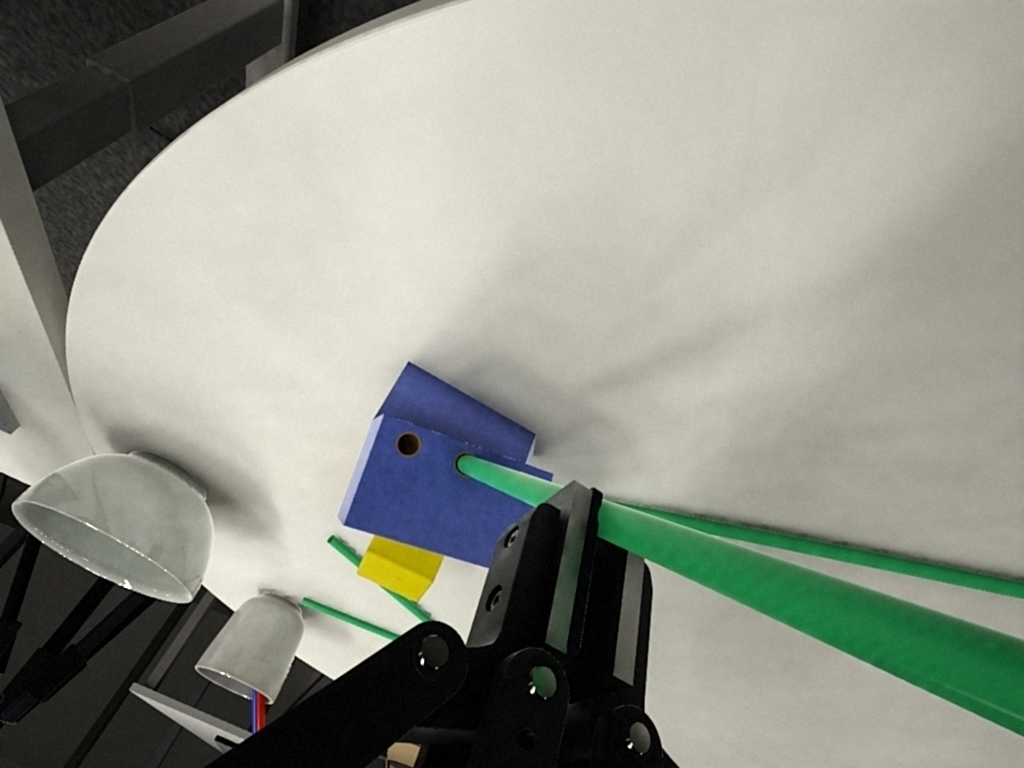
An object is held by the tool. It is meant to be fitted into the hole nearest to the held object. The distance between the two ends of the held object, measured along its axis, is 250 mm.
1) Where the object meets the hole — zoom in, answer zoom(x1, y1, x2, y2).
zoom(410, 420, 510, 520)
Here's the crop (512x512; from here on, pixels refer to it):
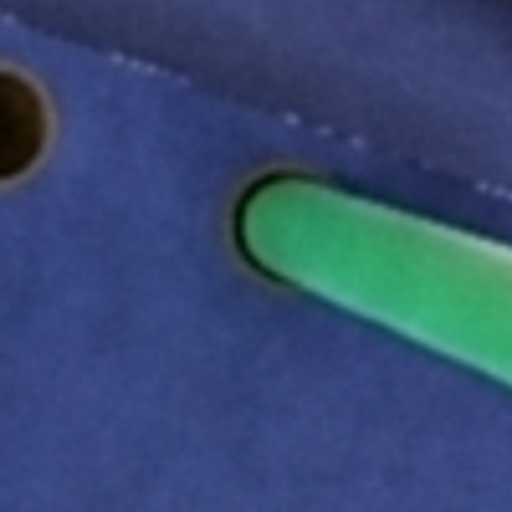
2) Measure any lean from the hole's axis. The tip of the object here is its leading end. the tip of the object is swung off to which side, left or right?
right
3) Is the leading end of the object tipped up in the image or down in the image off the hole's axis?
up
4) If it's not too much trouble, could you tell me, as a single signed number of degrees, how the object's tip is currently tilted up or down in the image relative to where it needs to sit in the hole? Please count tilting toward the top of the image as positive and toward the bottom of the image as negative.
+4.6°
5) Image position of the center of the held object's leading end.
(293, 228)
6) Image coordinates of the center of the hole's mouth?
(291, 228)
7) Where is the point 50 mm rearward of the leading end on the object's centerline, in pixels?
(455, 293)
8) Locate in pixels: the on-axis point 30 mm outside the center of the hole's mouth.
(393, 231)
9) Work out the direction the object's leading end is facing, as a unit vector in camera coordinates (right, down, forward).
[-0.30, 0.04, 0.95]
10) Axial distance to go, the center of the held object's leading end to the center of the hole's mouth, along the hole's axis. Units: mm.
Unclear from nearly end-on: about 0 to 16 mm. A side view would settle it.
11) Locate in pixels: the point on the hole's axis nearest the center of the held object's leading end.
(295, 228)
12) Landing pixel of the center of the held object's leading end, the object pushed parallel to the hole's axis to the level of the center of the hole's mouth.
(289, 228)
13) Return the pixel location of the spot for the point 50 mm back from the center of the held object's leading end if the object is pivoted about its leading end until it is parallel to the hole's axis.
(477, 234)
